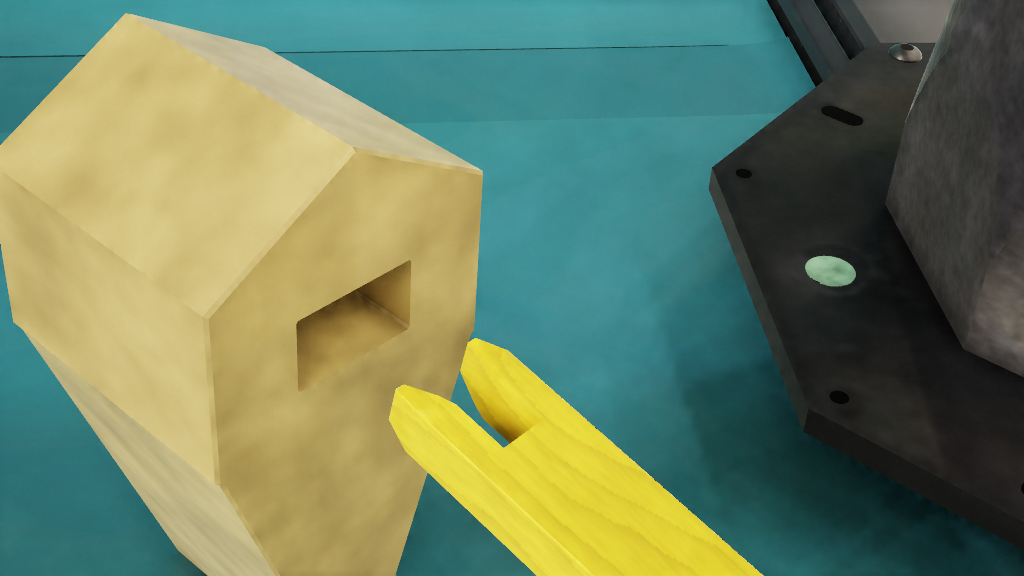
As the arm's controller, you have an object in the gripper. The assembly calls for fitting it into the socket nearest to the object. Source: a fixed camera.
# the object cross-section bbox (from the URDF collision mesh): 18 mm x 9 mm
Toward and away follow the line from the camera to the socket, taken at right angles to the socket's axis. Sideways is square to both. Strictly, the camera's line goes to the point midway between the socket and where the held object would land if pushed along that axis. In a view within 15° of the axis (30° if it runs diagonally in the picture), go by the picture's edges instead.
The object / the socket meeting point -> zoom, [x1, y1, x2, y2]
[240, 66, 750, 576]
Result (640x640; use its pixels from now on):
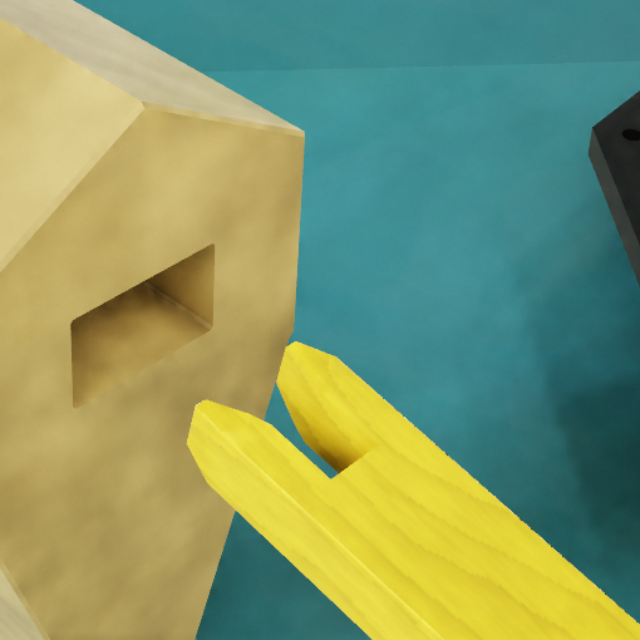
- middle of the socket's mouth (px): (144, 325)
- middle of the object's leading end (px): (240, 390)
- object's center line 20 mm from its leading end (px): (370, 508)
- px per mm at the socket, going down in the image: 8.8
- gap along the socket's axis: 16 mm
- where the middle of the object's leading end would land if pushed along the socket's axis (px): (144, 325)
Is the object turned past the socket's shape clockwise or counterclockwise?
counterclockwise
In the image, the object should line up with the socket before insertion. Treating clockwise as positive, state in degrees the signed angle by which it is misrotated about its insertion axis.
-2°
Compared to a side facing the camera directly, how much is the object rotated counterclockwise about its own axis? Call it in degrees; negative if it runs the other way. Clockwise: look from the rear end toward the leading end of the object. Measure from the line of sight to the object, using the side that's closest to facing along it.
-35
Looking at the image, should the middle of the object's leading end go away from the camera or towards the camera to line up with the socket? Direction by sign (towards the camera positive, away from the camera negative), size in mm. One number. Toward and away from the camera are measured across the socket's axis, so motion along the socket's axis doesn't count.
0
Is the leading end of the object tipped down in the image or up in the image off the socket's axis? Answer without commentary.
up
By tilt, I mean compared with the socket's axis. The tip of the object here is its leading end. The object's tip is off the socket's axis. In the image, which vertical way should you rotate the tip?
Down
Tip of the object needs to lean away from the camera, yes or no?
Yes
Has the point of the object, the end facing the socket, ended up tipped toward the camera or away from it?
Toward the camera
